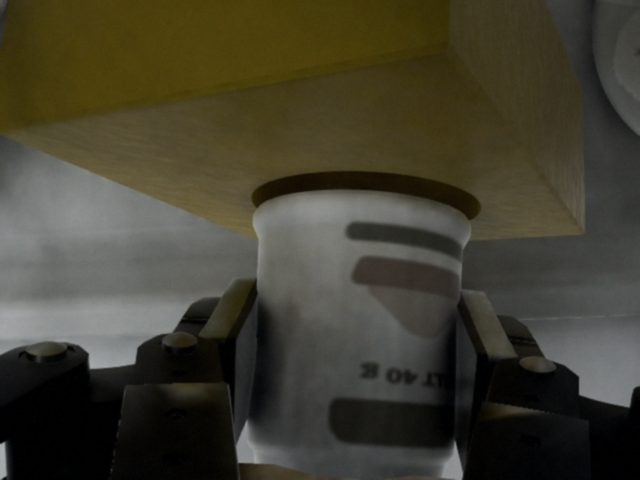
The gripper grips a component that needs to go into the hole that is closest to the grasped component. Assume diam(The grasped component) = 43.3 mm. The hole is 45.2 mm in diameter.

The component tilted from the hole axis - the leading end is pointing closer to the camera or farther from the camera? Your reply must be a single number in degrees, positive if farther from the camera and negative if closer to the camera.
0
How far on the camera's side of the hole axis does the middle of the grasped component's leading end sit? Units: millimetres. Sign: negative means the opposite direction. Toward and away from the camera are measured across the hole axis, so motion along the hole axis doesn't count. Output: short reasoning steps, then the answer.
Leading end at (361, 220), hole at (364, 207)
Gap along the axis ≈ 2.2 mm
Pushed straight in, it lands at (361, 210)
Its miss has a component of 3.0 px farther from the camera
Scale that way ≈ 1.33 px/mm
Offset = 3.0 / 1.33 = 2.3 mm
Final answer: -2.3
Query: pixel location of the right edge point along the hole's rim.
(479, 212)
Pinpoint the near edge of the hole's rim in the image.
(366, 171)
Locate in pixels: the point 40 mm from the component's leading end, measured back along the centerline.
(350, 424)
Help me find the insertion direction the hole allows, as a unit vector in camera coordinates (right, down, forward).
[0.06, -0.97, 0.22]
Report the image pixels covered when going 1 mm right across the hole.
5.0
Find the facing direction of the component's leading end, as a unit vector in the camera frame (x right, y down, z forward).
[0.06, -0.97, 0.23]
